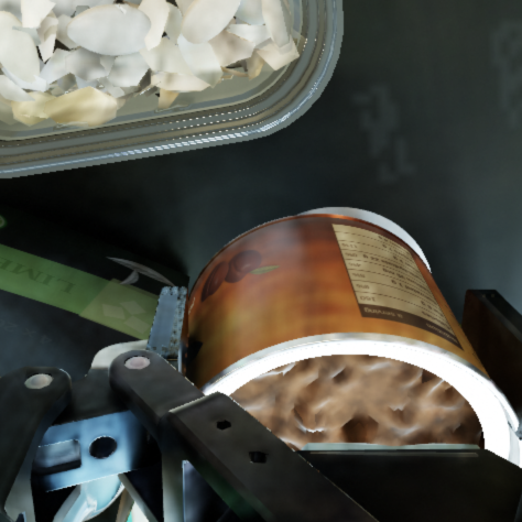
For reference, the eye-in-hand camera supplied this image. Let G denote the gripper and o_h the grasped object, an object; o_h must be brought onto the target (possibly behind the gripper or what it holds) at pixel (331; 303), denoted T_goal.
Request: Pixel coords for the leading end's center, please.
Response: (310, 326)
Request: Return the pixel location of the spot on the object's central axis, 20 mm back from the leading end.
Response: (318, 366)
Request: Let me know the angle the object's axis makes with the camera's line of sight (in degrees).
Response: 38
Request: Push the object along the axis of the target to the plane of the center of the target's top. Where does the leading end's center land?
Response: (306, 309)
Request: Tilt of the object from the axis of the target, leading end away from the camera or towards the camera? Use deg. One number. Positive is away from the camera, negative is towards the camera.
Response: -7
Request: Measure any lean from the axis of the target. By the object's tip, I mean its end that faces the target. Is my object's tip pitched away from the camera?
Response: No.
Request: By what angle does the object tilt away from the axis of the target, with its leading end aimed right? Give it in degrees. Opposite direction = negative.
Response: 3
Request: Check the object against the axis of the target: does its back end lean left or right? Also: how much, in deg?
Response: 3° left
